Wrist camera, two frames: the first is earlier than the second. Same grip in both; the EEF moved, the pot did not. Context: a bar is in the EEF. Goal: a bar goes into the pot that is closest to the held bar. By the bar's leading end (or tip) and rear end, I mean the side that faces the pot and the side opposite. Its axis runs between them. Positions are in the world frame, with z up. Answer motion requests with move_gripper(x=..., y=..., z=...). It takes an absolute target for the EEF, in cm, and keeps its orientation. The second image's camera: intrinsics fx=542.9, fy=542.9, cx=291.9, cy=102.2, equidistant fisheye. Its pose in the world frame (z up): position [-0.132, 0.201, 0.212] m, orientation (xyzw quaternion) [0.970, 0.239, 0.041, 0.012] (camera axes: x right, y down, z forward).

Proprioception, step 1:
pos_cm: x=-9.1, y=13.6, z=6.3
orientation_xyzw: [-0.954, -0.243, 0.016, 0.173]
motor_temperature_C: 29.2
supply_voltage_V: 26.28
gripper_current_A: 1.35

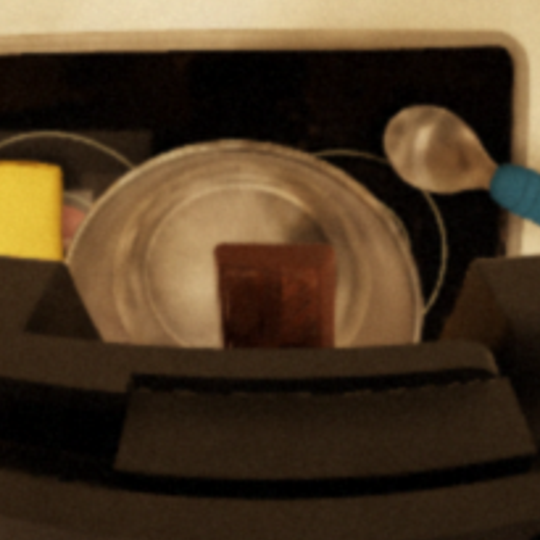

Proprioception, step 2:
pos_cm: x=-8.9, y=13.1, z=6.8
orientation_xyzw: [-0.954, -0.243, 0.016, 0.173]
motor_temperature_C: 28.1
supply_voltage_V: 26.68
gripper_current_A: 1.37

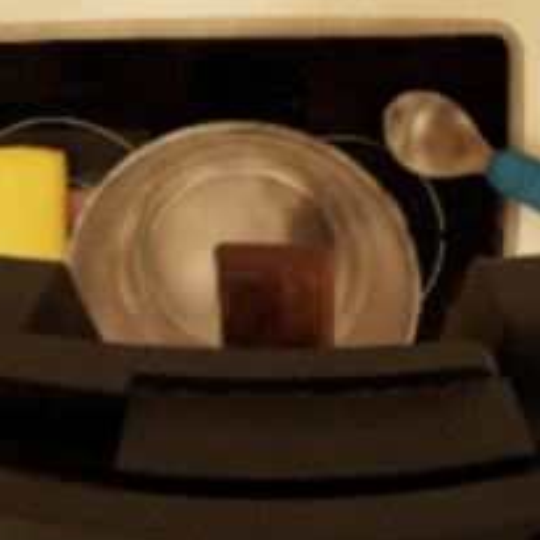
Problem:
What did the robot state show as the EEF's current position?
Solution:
x=-8.9, y=13.1, z=6.8

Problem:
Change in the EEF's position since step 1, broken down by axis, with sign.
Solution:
x=0.2, y=-0.5, z=0.5

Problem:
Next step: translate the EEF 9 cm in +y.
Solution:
move_gripper(x=-8.9, y=22.1, z=6.8)
